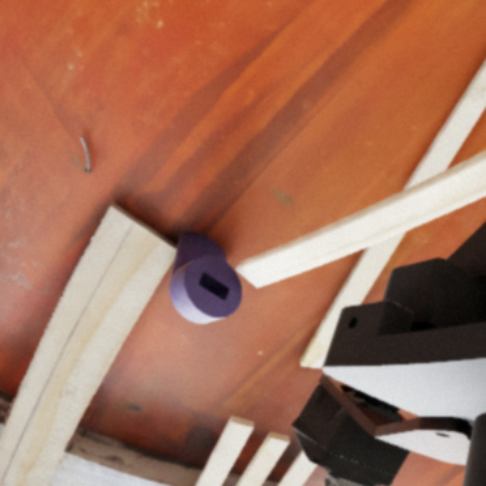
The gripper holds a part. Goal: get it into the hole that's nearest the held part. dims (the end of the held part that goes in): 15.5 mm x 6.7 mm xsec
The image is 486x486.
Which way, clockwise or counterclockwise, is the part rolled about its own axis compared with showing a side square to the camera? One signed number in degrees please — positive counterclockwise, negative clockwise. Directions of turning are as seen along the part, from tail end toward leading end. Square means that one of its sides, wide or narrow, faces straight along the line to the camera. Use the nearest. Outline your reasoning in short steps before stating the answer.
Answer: Across its leading end, its midline runs from (237, 265) to (259, 284)
Square to the camera, that would run from (242, 261) to (254, 288)
So it's rolled about 30° counterclockwise
Answer: +30
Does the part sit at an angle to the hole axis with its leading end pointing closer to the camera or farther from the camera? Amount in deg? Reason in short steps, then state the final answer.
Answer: Leading end at (248, 275)
50 mm back along its center line: (296, 255)
If it were straight, that would be at (294, 254)
The difference has a component of 0.5 px farther from the camera
At about 1.68 px/mm, that's 0.5 / 1.68 = 0.3 mm
Its tail end leans asin(0.3 / 50) = 0° that way
Answer: 0°
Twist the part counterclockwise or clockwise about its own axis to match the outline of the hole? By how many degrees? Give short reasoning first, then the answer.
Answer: Across its leading end, its midline runs from (237, 265) to (259, 284)
Matched to the hole, that would run from (236, 267) to (260, 282)
So it's rolled about 9° clockwise
Answer: 9° counterclockwise
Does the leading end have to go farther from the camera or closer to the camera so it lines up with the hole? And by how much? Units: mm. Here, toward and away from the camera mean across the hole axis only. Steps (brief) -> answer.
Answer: Leading end at (248, 275), hole at (214, 286)
Gap along the axis ≈ 10.4 mm
Pushed straight in, it lands at (240, 278)
Its miss has a component of 26.7 px farther from the camera
Scale that way ≈ 1.56 px/mm
Offset = 26.7 / 1.56 = 17.1 mm
Answer: 17.1 mm closer
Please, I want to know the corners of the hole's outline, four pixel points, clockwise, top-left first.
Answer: (203, 271), (229, 288), (224, 301), (198, 284)
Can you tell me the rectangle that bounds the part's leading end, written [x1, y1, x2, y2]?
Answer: [234, 261, 262, 288]
